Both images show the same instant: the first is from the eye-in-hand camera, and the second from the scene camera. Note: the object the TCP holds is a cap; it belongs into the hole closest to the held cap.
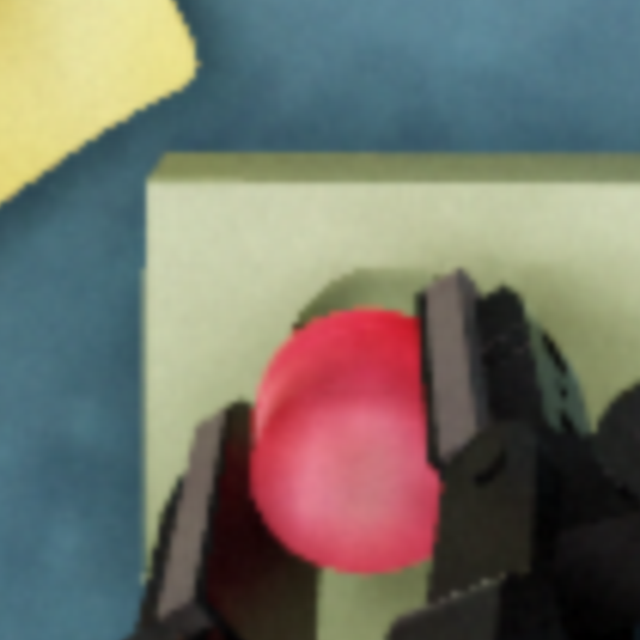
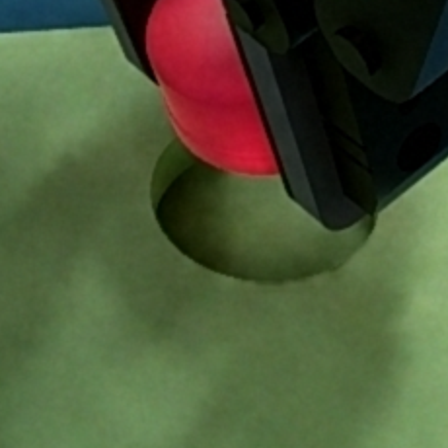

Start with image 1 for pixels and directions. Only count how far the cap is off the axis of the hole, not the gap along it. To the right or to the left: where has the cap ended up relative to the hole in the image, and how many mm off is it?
To the left, 3.2 mm
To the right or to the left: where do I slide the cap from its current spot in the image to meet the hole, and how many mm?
To the right, 3.2 mm
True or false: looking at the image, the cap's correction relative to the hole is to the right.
True
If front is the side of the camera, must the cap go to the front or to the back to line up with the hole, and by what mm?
To the back, 2.3 mm.
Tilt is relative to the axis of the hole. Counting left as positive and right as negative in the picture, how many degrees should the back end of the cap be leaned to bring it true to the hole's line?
2°
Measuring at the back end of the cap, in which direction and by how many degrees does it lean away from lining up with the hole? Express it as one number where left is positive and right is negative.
-2°
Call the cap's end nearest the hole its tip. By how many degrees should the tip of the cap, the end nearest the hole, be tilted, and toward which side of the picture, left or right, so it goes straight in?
2° to the right
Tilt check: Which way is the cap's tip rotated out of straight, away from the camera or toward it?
The tip is rotated 13° toward the camera.
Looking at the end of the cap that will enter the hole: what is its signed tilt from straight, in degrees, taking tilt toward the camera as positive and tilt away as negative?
13°
